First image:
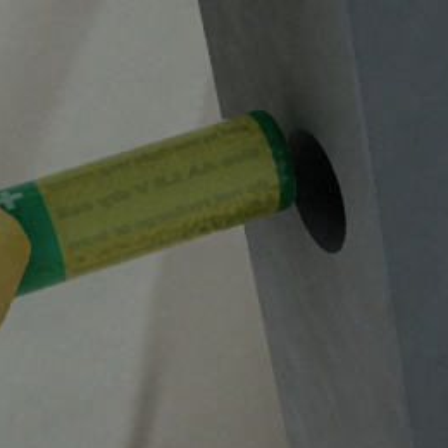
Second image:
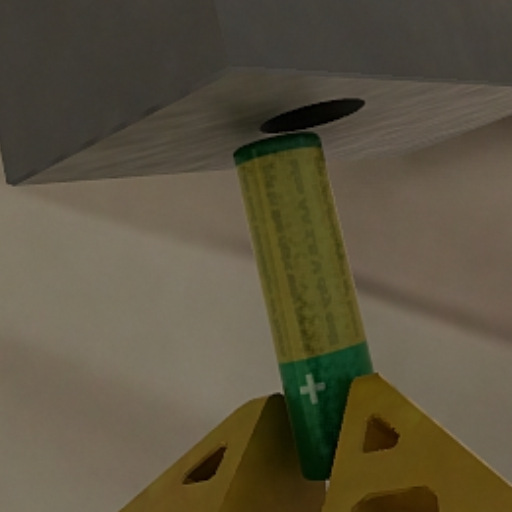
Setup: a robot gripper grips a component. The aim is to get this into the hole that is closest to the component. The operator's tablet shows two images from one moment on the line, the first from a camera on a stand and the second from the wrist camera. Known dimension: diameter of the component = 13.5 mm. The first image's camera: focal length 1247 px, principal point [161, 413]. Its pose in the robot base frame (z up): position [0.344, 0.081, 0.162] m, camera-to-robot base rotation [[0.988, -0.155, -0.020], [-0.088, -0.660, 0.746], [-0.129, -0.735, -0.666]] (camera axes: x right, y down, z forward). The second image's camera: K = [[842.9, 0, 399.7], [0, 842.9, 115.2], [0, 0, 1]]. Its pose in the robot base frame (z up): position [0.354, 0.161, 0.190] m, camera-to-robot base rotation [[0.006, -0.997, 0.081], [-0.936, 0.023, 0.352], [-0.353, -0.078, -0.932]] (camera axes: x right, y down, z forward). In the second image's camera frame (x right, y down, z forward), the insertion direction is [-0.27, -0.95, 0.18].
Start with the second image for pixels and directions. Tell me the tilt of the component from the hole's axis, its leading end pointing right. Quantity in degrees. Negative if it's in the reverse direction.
1.4
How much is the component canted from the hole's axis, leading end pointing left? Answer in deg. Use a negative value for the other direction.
-1.4
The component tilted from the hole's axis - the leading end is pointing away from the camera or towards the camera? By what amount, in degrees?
Towards, 1.2 degrees
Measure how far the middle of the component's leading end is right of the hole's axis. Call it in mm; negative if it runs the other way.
-6.5
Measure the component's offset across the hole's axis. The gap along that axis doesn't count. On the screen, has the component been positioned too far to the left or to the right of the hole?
It has been positioned too far to the left.
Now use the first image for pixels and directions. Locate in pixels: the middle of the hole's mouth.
[315, 191]
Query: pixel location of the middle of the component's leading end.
[279, 157]
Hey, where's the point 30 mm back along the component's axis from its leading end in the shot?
[65, 226]
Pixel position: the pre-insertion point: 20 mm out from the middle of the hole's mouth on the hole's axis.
[174, 239]
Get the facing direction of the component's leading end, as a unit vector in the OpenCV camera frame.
[0.93, -0.33, 0.17]
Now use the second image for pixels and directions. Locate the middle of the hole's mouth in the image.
[312, 116]
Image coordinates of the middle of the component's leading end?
[274, 139]
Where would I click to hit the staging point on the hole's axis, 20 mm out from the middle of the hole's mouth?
[345, 242]
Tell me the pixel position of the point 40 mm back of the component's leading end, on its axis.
[334, 402]
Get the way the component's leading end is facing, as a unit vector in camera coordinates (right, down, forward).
[-0.24, -0.96, 0.16]
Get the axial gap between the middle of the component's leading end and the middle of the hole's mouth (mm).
2.0 mm
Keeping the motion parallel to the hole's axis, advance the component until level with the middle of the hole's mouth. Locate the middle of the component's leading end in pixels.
[271, 126]
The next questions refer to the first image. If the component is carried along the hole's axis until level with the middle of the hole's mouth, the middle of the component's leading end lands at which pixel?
[293, 152]
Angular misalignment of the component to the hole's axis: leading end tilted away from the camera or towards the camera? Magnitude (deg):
Towards, 1.8 degrees
